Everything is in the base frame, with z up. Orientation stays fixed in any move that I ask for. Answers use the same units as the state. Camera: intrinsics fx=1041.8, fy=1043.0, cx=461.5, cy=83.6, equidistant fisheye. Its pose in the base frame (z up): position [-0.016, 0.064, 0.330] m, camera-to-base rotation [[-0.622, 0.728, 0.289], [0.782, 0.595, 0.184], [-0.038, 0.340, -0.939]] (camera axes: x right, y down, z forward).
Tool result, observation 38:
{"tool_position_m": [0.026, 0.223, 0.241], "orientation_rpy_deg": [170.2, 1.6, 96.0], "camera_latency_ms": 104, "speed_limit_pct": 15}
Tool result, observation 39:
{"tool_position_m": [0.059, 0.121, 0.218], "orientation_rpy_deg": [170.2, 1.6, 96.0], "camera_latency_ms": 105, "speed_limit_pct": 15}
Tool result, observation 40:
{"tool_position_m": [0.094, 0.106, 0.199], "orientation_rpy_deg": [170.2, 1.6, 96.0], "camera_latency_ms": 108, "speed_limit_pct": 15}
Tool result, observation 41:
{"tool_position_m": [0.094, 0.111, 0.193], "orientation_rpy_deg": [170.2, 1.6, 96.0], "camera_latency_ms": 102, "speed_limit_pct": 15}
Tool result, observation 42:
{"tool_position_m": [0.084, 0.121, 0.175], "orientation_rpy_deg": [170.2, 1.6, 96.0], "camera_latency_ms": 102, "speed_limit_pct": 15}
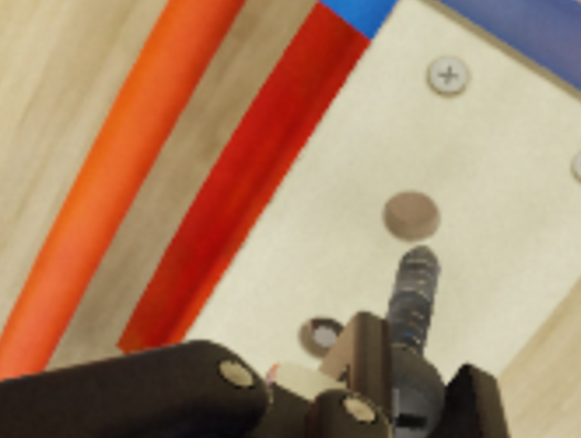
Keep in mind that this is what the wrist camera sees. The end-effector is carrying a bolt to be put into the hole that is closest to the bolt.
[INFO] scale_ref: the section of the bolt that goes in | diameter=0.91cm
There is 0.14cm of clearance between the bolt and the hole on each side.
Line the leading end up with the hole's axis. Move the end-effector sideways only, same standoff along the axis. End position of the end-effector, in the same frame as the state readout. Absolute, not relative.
[0.083, 0.116, 0.175]
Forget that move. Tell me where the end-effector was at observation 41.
[0.094, 0.111, 0.193]
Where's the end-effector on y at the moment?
0.121
